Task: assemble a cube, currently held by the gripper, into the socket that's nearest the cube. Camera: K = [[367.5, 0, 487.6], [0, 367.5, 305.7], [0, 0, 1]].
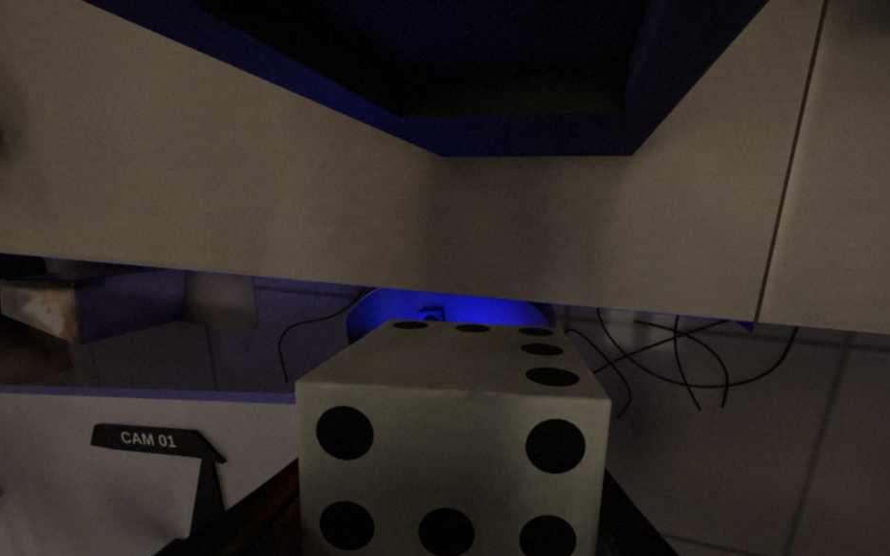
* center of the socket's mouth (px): (473, 74)
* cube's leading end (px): (466, 345)
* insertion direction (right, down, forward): [0.03, -0.97, -0.24]
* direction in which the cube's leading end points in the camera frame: [0.04, -0.98, -0.17]
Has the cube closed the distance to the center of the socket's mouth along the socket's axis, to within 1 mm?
no
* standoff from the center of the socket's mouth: 59.8 mm
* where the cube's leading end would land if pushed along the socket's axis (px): (470, 83)
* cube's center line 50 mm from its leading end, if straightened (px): (464, 508)
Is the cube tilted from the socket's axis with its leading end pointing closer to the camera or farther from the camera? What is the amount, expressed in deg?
farther, 4°
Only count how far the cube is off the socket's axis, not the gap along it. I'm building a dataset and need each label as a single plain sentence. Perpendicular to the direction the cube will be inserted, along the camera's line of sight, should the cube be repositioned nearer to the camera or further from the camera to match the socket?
It should be repositioned nearer to the camera.
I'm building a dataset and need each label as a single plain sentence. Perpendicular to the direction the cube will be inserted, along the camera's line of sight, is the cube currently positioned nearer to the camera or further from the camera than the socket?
It is positioned further from the camera.
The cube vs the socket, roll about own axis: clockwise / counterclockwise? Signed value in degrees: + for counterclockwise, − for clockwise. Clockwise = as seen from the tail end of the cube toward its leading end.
-11
